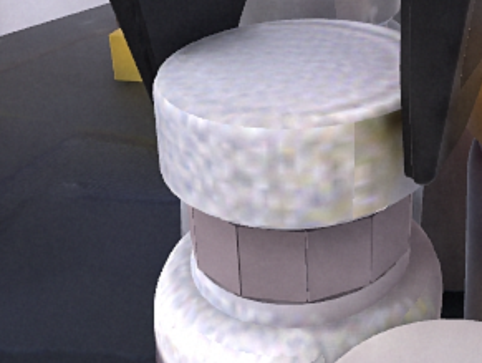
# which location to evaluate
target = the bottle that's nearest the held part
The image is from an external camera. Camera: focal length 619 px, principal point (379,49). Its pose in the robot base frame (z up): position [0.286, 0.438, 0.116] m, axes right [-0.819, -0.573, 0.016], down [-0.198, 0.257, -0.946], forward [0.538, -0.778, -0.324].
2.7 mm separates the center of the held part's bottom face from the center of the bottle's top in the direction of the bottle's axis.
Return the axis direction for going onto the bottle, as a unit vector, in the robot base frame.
[0.00, 0.00, -1.00]
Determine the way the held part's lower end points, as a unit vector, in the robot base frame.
[0.00, -0.02, -1.00]
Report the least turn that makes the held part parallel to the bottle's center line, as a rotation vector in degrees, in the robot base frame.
[1, 0, 0]
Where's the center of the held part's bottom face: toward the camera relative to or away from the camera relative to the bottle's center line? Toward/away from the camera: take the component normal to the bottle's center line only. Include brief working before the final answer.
Lower end at (302,153), bottle at (301,164)
Gap along the axis ≈ 2.7 mm
Pushed straight on, it lands at (303,171)
Its miss has a component of 7.2 px toward the camera
Scale that way ≈ 3.63 px/mm
Offset = 7.2 / 3.63 = 2.0 mm
So: Toward
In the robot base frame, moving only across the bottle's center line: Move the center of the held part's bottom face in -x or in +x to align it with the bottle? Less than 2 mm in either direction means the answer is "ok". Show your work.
Move right ≈ -0.2 mm, along [-0.74, -0.68, 0.00]
Move away from the camera ≈ 2.0 mm, along [0.68, -0.74, 0.00]
x: -0.2 × -0.74 + 2.0 × 0.68 = 1.5 mm
So: ok
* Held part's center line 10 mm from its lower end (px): (300,85)
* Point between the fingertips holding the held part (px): (295,118)
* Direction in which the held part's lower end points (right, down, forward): [-0.01, 0.94, 0.34]
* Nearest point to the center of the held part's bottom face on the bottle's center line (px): (301,146)
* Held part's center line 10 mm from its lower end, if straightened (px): (301,85)
